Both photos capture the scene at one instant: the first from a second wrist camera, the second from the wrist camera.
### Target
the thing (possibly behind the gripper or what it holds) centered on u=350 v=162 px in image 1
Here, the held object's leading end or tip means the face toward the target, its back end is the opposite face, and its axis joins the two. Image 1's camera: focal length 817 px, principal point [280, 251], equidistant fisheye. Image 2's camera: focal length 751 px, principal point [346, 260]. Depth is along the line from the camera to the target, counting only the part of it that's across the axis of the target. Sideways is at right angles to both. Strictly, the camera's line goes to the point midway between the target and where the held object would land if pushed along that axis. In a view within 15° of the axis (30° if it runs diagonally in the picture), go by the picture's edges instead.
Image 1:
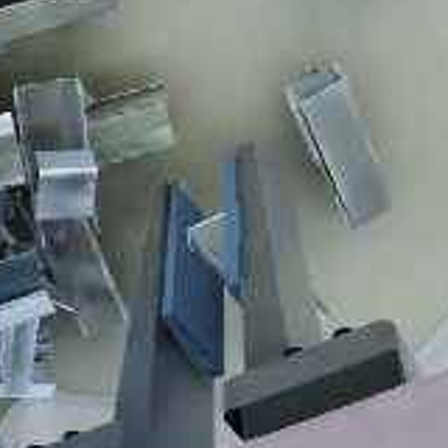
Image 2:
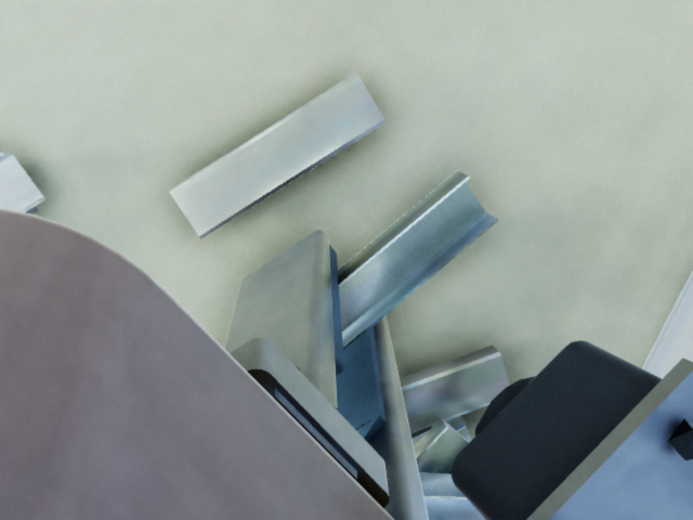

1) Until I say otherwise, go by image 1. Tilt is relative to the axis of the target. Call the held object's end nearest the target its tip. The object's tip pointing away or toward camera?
toward
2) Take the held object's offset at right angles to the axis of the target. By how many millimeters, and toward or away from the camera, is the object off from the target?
5.0 mm away from the camera.
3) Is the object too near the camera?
No
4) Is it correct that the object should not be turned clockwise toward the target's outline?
No
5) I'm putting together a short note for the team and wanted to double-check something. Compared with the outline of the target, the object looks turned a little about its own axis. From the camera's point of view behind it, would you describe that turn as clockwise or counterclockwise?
Counterclockwise
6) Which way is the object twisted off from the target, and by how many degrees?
Counterclockwise, 6.9°
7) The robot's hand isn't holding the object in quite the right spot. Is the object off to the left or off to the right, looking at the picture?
It's off to the left.
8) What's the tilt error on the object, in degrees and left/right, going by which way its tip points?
11.6° right
